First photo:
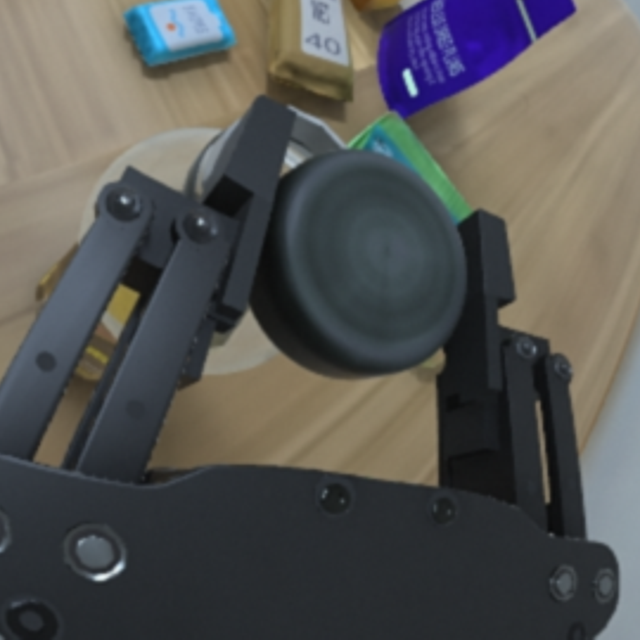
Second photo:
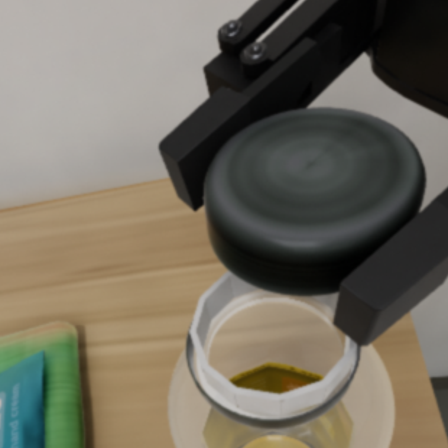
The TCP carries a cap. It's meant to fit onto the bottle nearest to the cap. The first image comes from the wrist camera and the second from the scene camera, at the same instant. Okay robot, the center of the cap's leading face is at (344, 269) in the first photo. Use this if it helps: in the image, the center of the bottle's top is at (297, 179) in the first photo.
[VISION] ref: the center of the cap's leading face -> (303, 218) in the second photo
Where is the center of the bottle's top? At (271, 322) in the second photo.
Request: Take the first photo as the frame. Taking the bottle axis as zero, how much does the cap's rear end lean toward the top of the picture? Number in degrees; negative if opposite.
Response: -0.2
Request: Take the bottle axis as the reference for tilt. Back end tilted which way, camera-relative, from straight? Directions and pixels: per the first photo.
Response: Toward the camera.
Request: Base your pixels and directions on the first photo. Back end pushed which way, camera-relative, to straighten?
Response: Away from the camera.
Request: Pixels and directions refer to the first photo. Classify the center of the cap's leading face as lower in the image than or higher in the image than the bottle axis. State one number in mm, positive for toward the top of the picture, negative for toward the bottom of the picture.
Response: -20
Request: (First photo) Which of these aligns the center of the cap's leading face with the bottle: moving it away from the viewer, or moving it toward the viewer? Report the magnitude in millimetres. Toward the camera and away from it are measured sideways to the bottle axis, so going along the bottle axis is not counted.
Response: 8 mm away
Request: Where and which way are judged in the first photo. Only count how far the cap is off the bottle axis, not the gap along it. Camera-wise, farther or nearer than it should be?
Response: Nearer
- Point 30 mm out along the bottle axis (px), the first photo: (386, 112)
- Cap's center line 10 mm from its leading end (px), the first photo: (376, 256)
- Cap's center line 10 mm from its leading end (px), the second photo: (308, 178)
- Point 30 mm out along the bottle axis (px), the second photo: (267, 212)
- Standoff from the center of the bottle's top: 9 mm
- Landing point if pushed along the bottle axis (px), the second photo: (301, 247)
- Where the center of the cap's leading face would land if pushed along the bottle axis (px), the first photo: (319, 280)
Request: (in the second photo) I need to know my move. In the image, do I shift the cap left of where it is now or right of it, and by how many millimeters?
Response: Left of it, 6 mm
